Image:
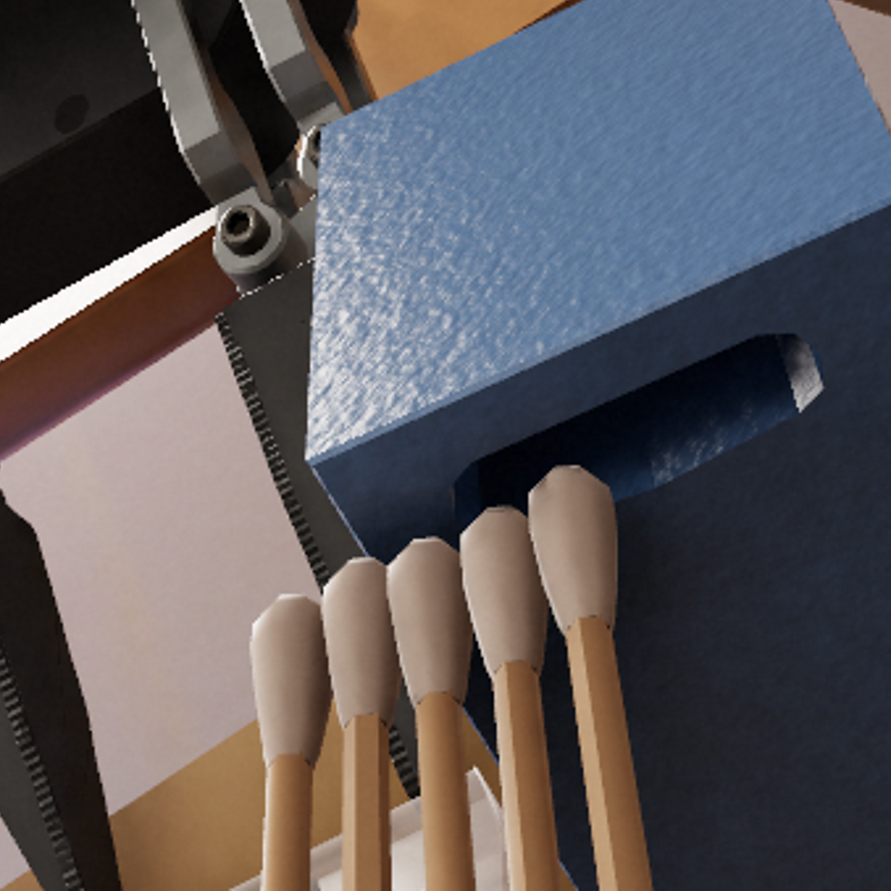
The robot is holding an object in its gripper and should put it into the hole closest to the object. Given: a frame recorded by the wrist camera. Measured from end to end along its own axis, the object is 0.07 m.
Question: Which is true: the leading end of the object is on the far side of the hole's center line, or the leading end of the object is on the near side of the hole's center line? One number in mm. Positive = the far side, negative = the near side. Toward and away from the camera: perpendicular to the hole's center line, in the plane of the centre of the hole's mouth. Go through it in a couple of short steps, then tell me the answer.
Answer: Leading end at (436, 544), hole at (637, 442)
Gap along the axis ≈ 3.1 mm
Pushed straight in, it lands at (434, 513)
Its miss has a component of 49.5 px to the far side
Scale that way ≈ 15.56 px/mm
Offset = 49.5 / 15.56 = 3.2 mm
So: +3.2
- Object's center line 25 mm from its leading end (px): (453, 858)
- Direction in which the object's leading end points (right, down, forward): [0.02, -0.41, 0.91]
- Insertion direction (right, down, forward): [0.02, -0.41, 0.91]
